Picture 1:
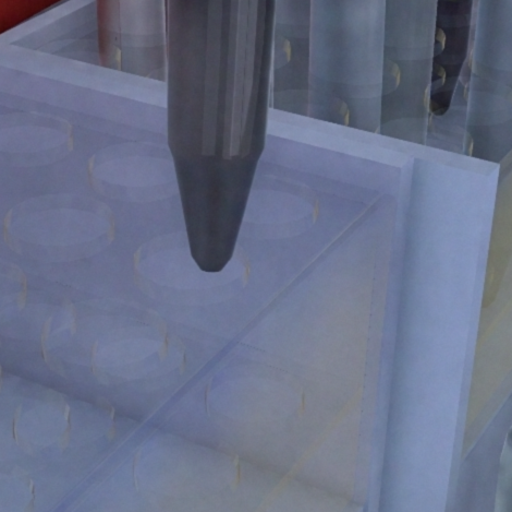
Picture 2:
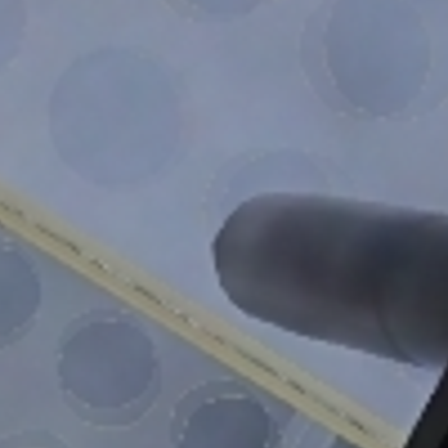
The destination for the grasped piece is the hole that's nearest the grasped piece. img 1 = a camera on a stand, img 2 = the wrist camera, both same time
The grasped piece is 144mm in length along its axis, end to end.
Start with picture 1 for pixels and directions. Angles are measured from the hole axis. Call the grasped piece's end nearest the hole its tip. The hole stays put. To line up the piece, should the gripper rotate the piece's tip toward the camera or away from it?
Rotate the tip 12° away from the camera.
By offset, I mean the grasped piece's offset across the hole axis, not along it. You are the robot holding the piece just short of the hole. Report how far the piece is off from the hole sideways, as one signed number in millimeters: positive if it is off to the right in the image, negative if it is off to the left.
+2.1 mm
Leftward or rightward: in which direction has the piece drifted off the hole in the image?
Rightward
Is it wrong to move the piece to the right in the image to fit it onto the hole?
Yes
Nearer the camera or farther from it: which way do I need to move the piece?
Farther from it.
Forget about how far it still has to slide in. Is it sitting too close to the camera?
Yes
